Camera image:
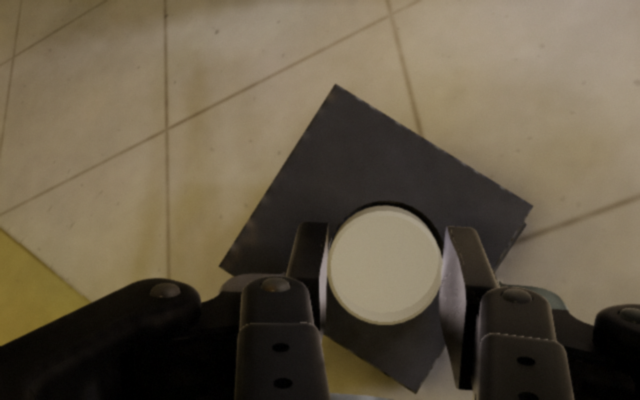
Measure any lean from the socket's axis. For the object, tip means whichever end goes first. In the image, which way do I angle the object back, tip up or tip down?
Tip down
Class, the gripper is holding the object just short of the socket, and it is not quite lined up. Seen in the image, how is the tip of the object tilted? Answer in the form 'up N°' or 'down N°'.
up 9°
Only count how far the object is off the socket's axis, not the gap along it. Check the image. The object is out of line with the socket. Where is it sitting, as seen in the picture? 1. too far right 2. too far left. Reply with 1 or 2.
2
